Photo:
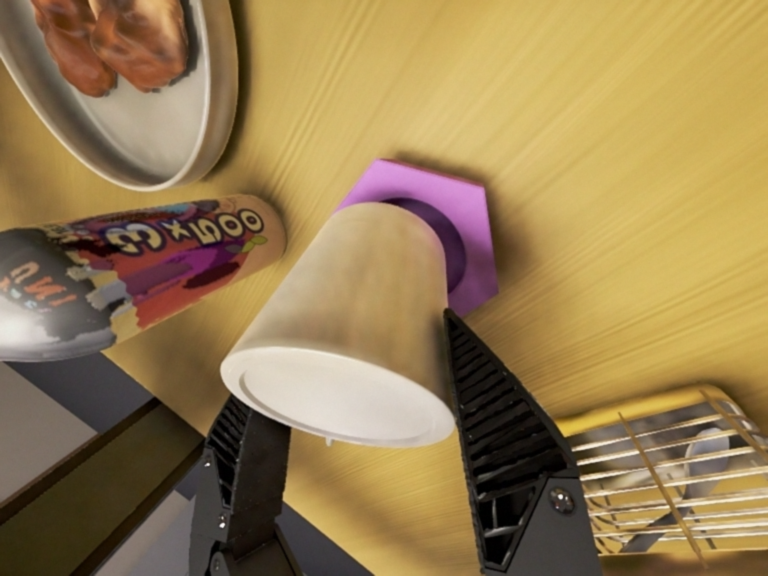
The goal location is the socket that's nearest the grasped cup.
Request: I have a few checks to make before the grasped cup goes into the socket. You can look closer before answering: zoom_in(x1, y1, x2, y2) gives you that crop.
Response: zoom_in(150, 90, 550, 490)
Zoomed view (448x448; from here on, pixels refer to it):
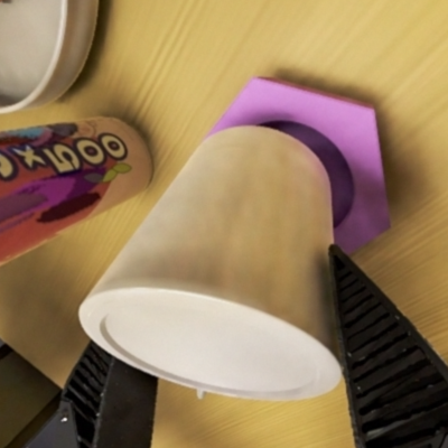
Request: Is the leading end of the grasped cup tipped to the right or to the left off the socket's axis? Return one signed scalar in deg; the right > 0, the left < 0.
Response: -8
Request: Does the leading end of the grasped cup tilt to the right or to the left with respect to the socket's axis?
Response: Left
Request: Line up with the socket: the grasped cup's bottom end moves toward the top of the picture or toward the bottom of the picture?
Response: Down
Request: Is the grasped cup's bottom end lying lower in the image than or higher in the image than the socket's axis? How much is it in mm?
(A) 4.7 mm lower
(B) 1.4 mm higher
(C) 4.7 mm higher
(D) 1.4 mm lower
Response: C
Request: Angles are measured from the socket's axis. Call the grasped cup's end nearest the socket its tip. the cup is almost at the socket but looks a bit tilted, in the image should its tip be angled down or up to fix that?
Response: its tip should be angled down.
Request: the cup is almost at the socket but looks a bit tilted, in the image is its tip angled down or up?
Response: its tip is angled up.
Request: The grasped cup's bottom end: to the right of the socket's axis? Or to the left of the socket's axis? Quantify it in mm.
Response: 10.5 mm left
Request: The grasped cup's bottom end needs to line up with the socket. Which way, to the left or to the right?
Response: Right
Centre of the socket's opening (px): (283, 191)
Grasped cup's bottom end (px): (258, 189)
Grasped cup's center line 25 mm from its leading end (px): (250, 221)
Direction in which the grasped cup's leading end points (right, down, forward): [0.16, -0.71, 0.69]
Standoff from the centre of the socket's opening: 13.3 mm
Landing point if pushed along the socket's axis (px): (266, 182)
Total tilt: 21 deg
